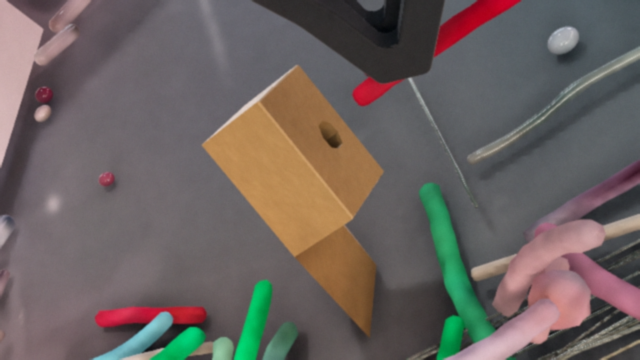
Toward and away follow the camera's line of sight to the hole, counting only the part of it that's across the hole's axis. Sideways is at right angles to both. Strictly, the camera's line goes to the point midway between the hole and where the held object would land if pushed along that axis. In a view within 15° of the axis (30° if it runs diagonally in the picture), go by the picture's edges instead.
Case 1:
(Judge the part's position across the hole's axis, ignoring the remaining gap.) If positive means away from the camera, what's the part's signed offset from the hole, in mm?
-3 mm

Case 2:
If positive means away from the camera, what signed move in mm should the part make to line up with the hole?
+3 mm

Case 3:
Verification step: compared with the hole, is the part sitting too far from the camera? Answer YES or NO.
NO

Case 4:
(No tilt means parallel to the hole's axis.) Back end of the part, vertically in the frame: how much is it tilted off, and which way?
2°, down

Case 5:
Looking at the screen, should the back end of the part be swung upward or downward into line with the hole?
upward

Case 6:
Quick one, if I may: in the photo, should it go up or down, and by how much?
Down, 4 mm

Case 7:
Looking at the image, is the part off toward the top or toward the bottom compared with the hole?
It's off toward the top of the image.

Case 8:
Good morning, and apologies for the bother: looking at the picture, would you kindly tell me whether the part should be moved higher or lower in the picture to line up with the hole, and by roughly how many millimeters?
Lower, by 4 mm
